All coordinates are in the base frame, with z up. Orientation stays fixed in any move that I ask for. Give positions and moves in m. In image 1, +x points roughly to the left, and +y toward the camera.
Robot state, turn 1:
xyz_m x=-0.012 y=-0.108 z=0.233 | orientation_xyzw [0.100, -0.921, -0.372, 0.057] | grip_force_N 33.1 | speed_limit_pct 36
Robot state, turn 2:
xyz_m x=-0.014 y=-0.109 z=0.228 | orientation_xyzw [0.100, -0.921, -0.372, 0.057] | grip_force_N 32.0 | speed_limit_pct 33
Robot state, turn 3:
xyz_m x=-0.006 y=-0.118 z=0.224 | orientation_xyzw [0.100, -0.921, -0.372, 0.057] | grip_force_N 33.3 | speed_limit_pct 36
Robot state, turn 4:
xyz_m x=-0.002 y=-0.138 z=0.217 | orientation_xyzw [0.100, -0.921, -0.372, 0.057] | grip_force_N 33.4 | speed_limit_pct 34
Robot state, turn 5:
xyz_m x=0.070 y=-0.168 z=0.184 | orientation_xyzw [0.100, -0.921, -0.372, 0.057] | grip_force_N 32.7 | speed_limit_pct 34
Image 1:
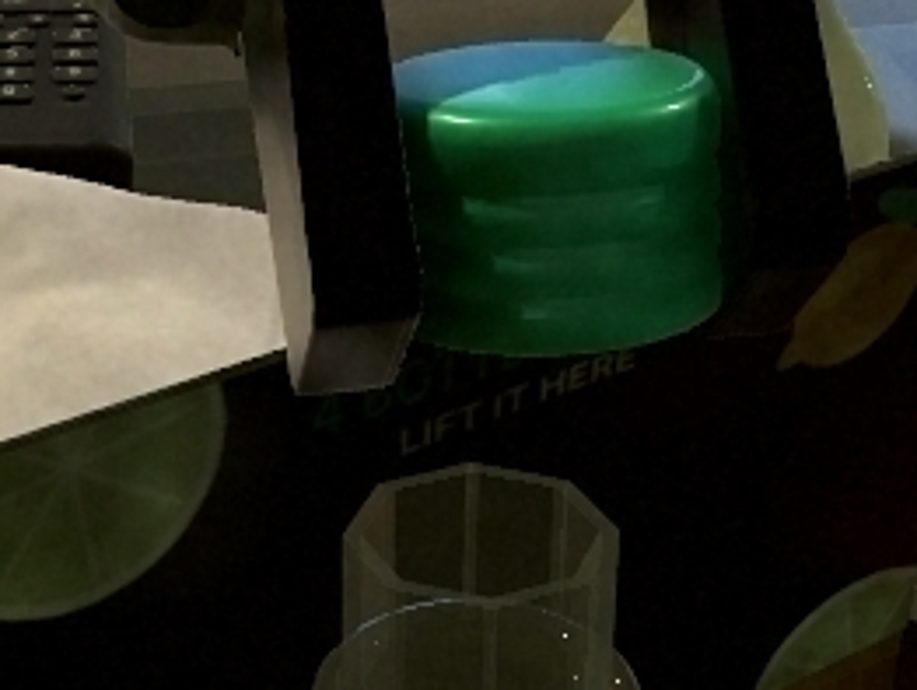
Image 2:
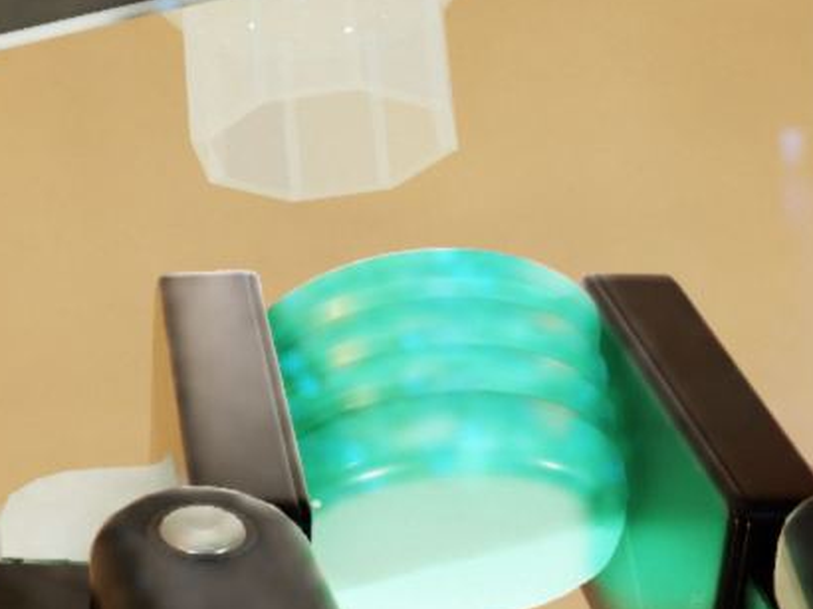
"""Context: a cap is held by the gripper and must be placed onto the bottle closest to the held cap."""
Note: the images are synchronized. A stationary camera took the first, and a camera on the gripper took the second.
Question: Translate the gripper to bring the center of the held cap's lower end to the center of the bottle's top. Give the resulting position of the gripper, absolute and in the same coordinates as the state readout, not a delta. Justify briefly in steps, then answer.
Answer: Now at x=0.070 y=-0.168 z=0.184
Move by x=0.004 y=0.004 z=-0.017
x: 0.070 + 0.004 = 0.074
y: -0.168 + 0.004 = -0.164
z: 0.184 - 0.017 = 0.167
=> x=0.074 y=-0.164 z=0.167
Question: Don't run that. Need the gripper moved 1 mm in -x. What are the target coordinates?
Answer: x=0.069 y=-0.168 z=0.184
